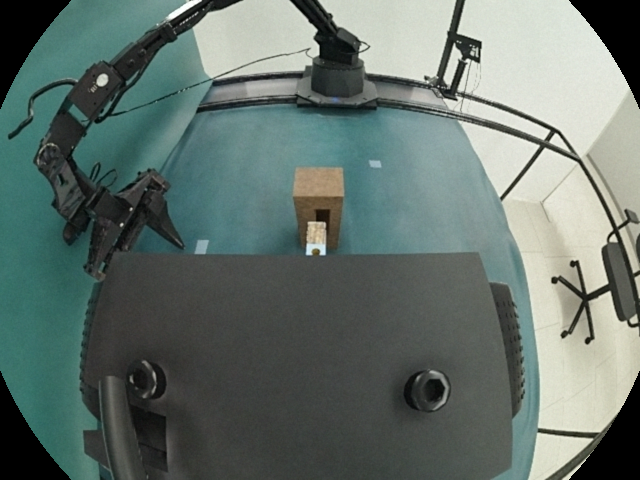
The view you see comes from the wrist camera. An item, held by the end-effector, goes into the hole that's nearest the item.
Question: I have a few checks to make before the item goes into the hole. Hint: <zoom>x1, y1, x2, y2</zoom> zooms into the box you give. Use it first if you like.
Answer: <zoom>260, 170, 370, 280</zoom>
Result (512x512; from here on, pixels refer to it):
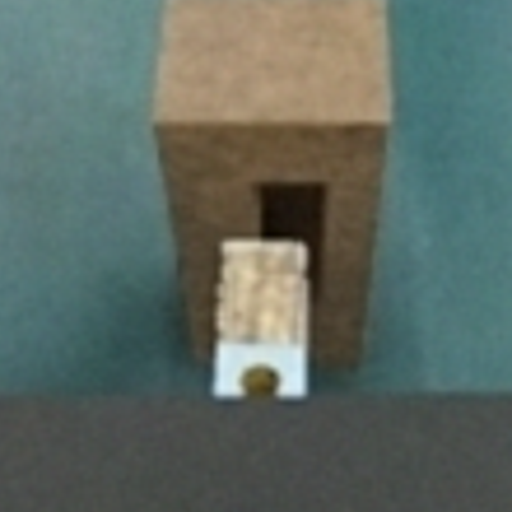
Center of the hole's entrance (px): (289, 246)
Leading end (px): (265, 320)
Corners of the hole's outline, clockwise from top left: (250, 182), (328, 183), (323, 300), (256, 299)
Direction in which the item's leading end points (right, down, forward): [0.02, -0.80, 0.60]
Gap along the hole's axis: 25 mm
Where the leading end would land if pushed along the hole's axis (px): (268, 226)
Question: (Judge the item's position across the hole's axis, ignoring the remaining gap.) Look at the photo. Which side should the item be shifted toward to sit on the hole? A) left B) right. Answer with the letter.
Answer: B
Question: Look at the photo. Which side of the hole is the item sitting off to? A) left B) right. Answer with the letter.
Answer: A
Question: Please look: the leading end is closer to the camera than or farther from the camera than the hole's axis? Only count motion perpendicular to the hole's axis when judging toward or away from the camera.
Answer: Closer
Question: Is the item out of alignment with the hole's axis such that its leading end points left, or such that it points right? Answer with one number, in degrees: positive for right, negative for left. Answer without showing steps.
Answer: 0
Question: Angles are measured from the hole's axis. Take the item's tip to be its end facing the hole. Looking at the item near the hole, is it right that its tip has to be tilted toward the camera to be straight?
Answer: Yes
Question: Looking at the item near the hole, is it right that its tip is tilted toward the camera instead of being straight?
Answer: No
